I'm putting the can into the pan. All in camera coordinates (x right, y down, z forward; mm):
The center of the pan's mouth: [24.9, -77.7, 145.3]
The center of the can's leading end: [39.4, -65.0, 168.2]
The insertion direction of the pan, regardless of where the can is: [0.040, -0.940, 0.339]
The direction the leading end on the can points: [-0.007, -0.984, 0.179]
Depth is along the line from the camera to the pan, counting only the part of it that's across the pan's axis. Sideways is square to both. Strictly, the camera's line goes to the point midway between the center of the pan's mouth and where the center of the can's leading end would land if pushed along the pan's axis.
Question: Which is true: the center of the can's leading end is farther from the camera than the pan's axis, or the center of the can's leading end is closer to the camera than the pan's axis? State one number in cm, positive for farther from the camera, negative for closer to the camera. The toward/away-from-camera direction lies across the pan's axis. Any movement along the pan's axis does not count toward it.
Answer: 2.8
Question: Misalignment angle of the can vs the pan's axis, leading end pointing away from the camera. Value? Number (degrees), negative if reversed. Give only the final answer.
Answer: -9.9
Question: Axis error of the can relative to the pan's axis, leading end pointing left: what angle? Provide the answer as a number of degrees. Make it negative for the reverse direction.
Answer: 0.6
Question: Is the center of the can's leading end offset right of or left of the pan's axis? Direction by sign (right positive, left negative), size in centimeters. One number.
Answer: 0.9
